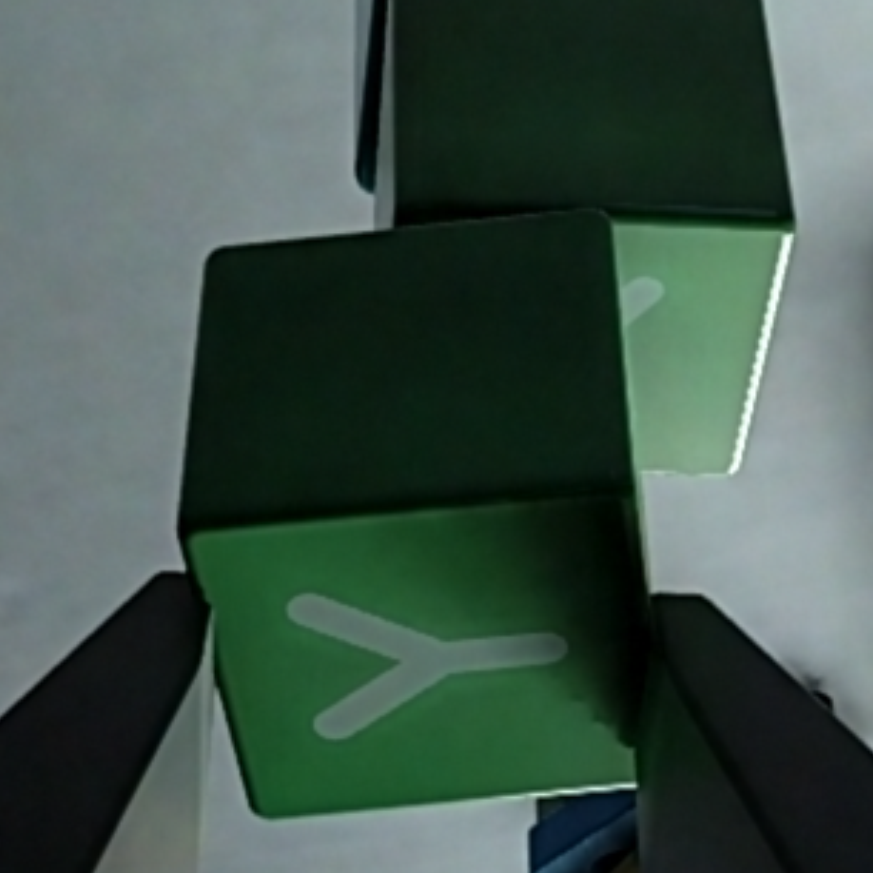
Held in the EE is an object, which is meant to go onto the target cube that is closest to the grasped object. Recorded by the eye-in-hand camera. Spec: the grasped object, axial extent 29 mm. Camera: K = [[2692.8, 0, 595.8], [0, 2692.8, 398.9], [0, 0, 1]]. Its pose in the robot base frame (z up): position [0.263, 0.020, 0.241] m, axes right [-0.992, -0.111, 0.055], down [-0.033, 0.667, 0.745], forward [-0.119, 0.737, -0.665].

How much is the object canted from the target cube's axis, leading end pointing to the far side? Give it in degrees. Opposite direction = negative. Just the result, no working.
8
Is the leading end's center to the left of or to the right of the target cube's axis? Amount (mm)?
left, 11 mm
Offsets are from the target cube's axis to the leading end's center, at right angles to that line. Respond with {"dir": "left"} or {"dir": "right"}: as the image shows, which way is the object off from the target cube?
{"dir": "left"}
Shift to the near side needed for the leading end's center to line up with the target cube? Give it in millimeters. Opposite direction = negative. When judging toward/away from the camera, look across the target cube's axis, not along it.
-1
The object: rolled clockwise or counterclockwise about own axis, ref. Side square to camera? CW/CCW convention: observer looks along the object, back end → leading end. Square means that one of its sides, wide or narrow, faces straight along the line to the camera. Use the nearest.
counterclockwise
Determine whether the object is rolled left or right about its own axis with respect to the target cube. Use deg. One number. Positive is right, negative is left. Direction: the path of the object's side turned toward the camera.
-11
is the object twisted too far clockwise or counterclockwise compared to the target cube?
counterclockwise
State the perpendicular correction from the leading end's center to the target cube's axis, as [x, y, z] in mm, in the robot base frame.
[-11.0, -0.5, 0.0]
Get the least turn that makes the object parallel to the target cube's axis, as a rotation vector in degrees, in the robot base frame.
[-8, -1, 0]
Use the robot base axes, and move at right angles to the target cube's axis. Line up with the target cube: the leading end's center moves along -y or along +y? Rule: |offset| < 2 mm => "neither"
neither
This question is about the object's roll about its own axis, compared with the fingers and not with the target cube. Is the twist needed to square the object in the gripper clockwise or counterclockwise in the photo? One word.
clockwise
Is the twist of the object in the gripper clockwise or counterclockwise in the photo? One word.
counterclockwise
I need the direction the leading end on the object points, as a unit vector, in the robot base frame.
[-0.02, 0.13, -0.99]
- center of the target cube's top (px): (578, 353)
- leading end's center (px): (432, 377)
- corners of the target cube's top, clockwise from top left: (392, 204), (804, 221), (742, 484), (372, 473)
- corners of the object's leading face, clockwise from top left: (199, 240), (611, 199), (644, 502), (269, 539)
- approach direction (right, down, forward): [-0.06, -0.74, 0.67]
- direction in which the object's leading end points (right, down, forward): [-0.05, -0.65, 0.76]
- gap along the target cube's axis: 3 mm
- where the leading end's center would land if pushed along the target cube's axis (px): (431, 352)
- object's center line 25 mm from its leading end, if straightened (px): (437, 650)
